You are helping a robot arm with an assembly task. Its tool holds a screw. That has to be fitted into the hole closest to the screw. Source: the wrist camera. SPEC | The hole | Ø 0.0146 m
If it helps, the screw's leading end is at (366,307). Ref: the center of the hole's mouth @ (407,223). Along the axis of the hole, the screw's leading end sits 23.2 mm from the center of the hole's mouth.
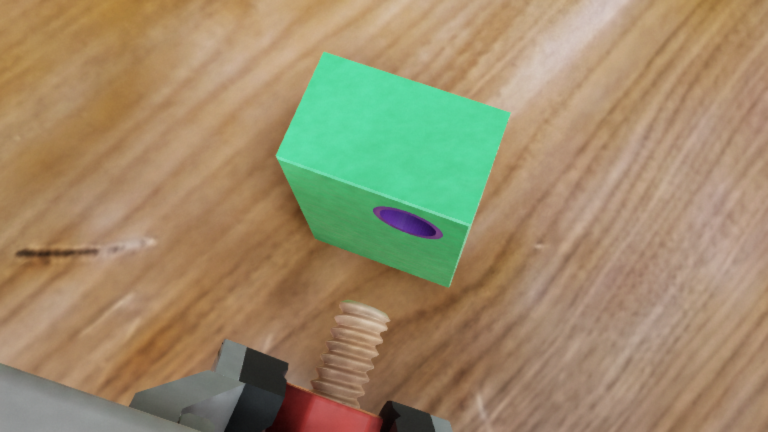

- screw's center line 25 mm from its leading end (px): (327,415)
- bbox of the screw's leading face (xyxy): [341, 297, 391, 317]
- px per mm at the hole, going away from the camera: 1.1
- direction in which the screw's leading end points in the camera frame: [0.34, -0.91, 0.25]
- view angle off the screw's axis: 83°
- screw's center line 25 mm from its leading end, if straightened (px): (324,414)

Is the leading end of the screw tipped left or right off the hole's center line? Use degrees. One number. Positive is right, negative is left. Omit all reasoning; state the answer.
-1

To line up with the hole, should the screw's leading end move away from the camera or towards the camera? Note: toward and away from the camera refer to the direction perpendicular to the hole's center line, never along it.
away

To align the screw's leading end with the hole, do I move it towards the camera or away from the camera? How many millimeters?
away, 3.7 mm
